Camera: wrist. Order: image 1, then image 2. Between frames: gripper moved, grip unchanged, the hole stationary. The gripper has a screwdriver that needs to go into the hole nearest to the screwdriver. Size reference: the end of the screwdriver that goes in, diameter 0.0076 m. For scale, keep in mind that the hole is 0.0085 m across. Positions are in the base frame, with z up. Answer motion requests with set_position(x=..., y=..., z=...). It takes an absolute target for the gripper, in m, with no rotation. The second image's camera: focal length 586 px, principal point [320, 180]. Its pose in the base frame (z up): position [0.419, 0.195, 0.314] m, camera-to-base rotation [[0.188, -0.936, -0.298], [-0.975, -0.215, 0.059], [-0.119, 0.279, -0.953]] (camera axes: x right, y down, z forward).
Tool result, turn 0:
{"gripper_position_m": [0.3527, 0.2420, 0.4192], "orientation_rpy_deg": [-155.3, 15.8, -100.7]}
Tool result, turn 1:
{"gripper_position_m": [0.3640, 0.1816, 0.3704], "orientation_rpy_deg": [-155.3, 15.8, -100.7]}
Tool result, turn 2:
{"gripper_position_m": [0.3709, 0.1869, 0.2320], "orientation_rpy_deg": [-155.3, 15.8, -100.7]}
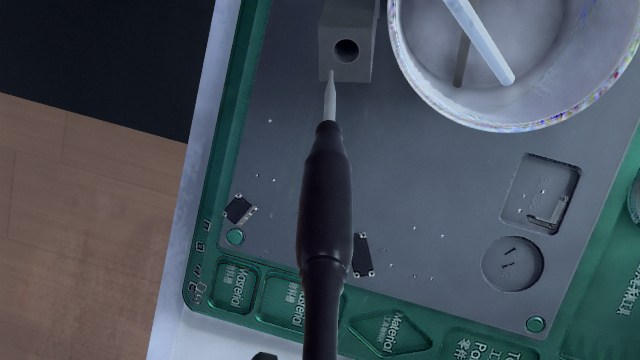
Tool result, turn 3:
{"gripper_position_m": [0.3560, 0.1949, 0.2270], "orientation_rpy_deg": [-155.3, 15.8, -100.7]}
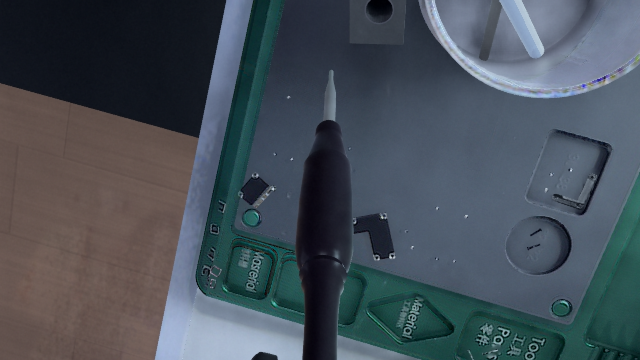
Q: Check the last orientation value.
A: [-155.3, 15.8, -100.7]
